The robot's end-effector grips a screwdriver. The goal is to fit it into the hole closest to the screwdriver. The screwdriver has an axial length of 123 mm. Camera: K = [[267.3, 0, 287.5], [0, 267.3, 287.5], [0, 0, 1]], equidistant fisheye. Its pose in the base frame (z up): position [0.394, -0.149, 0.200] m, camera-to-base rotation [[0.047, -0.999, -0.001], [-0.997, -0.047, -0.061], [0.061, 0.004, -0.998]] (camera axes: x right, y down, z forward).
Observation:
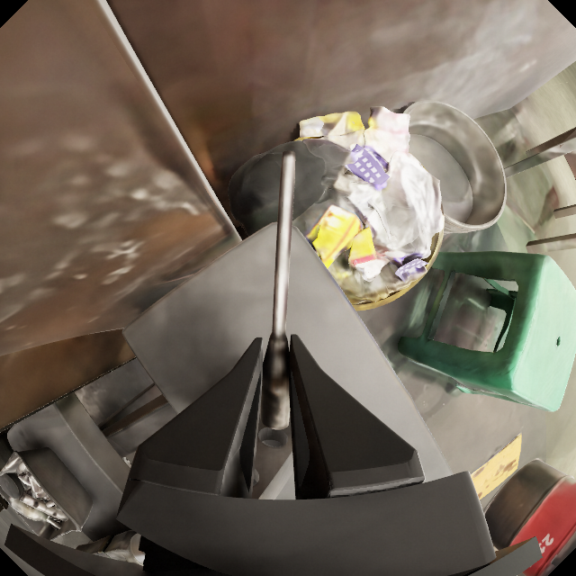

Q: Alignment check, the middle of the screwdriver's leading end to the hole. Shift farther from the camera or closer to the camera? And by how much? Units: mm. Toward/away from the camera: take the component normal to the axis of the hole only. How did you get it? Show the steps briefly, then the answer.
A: Leading end at [274, 421], hole at [273, 436]
Gap along the axis ≈ 6.6 mm
Pushed straight in, it lands at [274, 429]
Its miss has a component of 6.9 px farther from the camera
Scale that way ≈ 1.42 px/mm
Offset = 6.9 / 1.42 = 4.9 mm
Final answer: closer, 4.9 mm
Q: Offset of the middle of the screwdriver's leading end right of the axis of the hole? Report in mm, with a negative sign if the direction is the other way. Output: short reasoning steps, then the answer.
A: Leading end at [274, 421], hole at [273, 436]
Gap along the axis ≈ 6.6 mm
Pushed straight in, it lands at [274, 429]
Its miss has a component of 0.6 px right
Scale that way ≈ 1.97 px/mm
Offset = 0.6 / 1.97 = 0.3 mm
Final answer: 0.3
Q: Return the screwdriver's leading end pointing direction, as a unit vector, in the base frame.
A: [-0.97, 0.00, -0.23]
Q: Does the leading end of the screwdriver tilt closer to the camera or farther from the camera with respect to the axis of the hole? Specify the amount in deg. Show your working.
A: If it were straight, the screwdriver would be seen about 43° from end-on
It's seen about 48° from end-on
Its back end leans 48 - 43 = 5° farther from the camera, so its leading end points closer to the camera
Final answer: closer, 5°
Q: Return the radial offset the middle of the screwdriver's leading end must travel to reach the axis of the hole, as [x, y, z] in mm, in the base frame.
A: [-1.5, 0.5, 4.6]
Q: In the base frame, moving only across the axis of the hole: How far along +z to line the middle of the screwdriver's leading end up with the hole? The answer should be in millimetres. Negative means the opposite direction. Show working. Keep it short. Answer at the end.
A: Move right ≈ -0.3 mm, along [-0.01, -1.00, 0.04]
Move farther from the camera ≈ -4.9 mm, along [0.31, -0.04, -0.95]
z: -0.3 × 0.04 + -4.9 × -0.95 = 4.6 mm
Final answer: 4.6
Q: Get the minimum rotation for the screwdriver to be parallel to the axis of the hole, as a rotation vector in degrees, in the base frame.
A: [0, -5, 0]
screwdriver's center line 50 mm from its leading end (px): [279, 331]
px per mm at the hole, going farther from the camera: 1.4
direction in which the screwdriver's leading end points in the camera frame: [-0.06, 0.97, 0.23]
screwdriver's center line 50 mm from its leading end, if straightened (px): [279, 336]
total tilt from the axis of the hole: 5°
